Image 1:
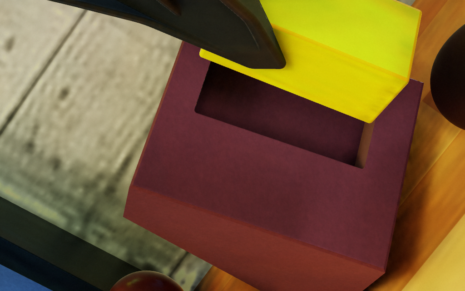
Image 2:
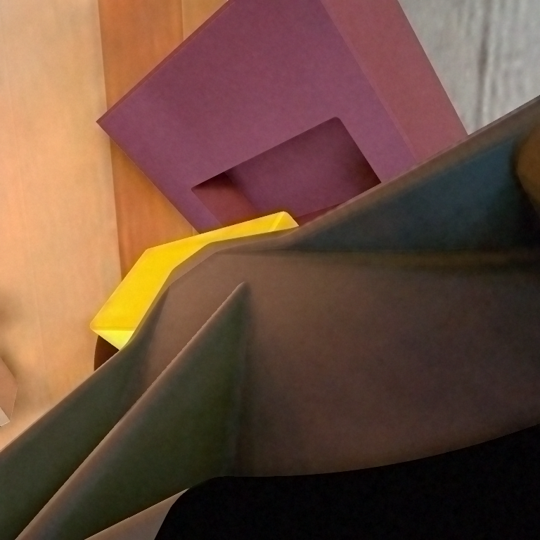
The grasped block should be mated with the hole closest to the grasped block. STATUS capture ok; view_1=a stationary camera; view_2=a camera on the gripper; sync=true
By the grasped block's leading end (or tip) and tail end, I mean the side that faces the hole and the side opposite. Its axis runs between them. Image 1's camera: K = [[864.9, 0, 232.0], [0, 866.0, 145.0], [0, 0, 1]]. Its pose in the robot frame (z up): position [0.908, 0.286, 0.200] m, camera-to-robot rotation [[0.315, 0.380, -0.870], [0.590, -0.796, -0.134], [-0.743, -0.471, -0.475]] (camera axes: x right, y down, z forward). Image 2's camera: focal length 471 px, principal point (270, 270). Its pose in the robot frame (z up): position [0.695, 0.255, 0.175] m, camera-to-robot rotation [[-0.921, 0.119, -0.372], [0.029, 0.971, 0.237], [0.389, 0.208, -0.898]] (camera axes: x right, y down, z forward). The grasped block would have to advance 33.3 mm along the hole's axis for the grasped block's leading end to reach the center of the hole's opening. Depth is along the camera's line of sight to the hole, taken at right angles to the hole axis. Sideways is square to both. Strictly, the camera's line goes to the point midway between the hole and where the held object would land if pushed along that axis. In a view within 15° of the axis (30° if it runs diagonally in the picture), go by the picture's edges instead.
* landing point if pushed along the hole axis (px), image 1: (272, 102)
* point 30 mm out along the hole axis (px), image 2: (238, 271)
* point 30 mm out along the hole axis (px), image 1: (312, 61)
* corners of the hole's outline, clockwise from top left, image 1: (219, 36), (381, 92), (364, 169), (193, 111)
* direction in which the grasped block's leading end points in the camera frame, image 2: [0.44, -0.77, 0.47]
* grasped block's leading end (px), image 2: (241, 269)
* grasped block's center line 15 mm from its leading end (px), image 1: (311, 31)
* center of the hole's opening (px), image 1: (290, 101)
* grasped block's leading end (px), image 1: (294, 56)
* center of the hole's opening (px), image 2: (284, 200)
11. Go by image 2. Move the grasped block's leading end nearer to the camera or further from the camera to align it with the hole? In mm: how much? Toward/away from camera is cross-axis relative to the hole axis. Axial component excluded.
7 mm further
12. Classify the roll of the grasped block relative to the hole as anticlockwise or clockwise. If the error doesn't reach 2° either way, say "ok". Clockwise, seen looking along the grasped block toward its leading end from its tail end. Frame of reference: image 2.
ok
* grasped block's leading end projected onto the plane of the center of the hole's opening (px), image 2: (294, 188)
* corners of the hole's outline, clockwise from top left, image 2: (189, 188), (337, 115), (403, 215), (249, 256)
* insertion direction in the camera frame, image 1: [-0.18, 0.40, 0.90]
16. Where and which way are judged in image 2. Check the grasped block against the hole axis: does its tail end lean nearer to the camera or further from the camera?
further
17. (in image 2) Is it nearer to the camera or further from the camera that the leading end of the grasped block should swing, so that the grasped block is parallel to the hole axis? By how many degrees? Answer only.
6° further
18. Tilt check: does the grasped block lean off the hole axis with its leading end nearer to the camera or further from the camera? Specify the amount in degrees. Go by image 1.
4° nearer
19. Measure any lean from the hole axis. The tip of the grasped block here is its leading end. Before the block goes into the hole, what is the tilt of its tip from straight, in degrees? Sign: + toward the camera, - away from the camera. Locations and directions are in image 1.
+4°
